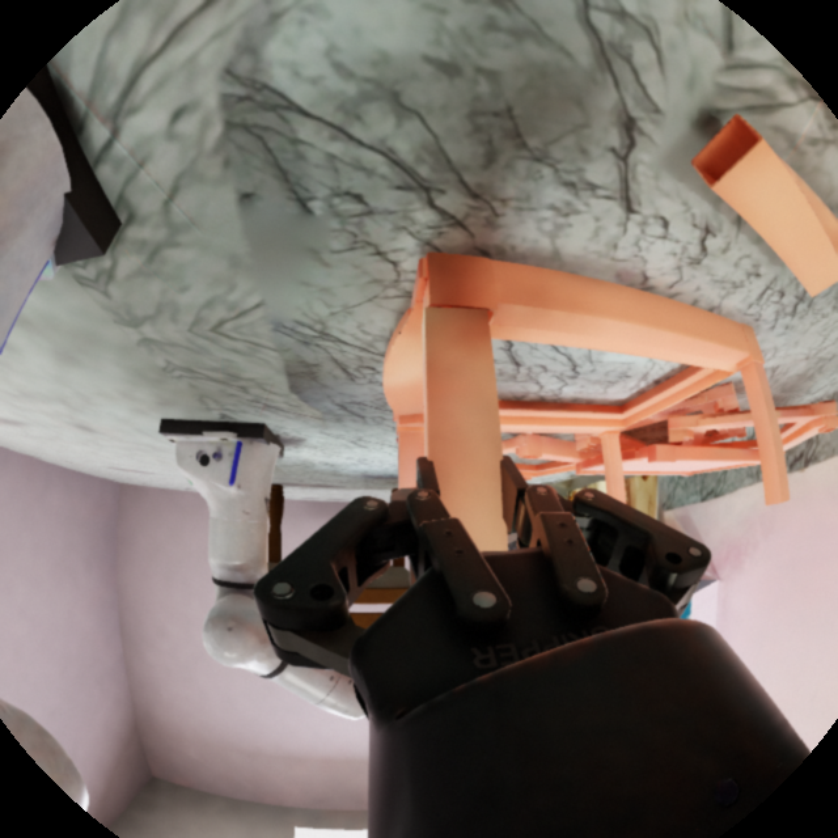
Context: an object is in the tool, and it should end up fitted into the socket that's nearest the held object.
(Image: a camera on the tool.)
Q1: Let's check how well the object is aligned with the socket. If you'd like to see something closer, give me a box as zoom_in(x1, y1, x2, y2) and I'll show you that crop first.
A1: zoom_in(330, 250, 620, 540)
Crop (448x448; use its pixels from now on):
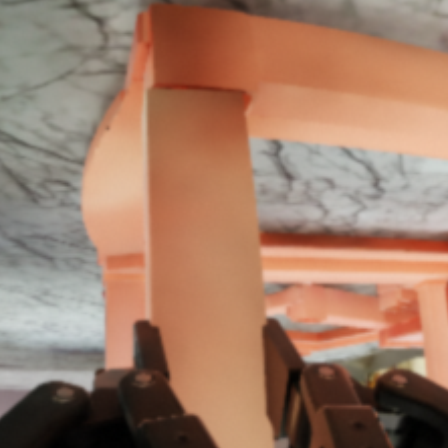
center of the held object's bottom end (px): (191, 105)
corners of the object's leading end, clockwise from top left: (144, 87), (244, 92), (233, 121), (141, 118)
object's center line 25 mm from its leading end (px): (195, 163)
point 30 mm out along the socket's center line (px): (206, 176)
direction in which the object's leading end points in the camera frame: [-0.01, -0.95, 0.32]
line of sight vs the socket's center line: 57°
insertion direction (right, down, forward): [-0.01, -0.96, 0.29]
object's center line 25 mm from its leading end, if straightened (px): (195, 164)
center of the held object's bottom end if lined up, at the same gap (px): (201, 107)
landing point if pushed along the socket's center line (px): (191, 103)
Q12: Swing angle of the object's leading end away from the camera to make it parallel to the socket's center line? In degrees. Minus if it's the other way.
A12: -2
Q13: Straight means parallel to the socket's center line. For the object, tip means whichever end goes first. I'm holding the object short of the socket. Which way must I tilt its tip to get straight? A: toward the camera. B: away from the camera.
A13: A
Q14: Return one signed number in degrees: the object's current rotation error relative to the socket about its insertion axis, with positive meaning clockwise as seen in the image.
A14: -4
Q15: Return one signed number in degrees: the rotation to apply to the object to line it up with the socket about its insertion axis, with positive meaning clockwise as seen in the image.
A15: 4
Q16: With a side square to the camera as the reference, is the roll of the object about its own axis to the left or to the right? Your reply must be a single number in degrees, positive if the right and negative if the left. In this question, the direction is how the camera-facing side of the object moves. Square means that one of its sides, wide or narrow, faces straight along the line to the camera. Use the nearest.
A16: 10
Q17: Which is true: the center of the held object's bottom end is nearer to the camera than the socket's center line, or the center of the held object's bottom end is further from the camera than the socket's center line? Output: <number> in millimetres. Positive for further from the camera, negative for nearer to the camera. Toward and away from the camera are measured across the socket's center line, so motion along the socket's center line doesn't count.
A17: -1.7
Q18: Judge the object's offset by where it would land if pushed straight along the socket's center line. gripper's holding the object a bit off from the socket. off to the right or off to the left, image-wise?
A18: to the left
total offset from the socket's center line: 3.9 mm
